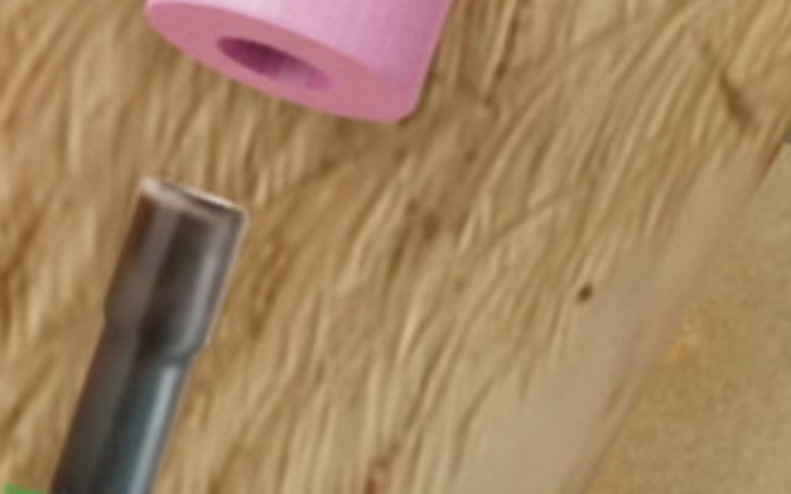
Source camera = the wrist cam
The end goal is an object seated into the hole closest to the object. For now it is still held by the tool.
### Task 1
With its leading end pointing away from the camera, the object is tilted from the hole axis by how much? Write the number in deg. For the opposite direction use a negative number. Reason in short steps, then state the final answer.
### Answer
If it were straight, the object would be seen about 85° from end-on
It's seen about 94° from end-on
Its back end leans 94 - 85 = 9° further from the camera, so its leading end points nearer to the camera
Answer: -9
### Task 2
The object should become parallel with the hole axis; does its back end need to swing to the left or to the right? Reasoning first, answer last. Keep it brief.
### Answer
Leading end at (197, 193)
30 mm back along its center line: (123, 420)
If it were straight, that would be at (106, 423)
The difference has a component of 14.3 px to the right
At about 8.14 px/mm, that's 14.3 / 8.14 = 1.8 mm
Its back end leans asin(1.8 / 30) = 3° that way, so its leading end points to the left
Answer: left
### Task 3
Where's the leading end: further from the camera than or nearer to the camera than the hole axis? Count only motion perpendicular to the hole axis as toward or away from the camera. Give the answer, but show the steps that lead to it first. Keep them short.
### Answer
Leading end at (197, 193), hole at (273, 64)
Gap along the axis ≈ 17.7 mm
Pushed straight in, it lands at (246, 69)
Its miss has a component of 14.6 px further from the camera
Scale that way ≈ 1.8 px/mm
Offset = 14.6 / 1.8 = 8.1 mm
Answer: further
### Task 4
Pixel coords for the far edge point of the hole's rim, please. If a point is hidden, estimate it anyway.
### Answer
(267, 77)
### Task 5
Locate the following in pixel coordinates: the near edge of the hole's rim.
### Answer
(279, 49)
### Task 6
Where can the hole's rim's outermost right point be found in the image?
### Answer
(332, 87)
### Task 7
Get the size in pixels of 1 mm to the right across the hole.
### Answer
8.1
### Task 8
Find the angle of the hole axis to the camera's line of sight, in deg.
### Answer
76
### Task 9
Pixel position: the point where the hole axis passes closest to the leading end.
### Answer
(221, 197)
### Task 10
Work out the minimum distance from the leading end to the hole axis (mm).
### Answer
8.6
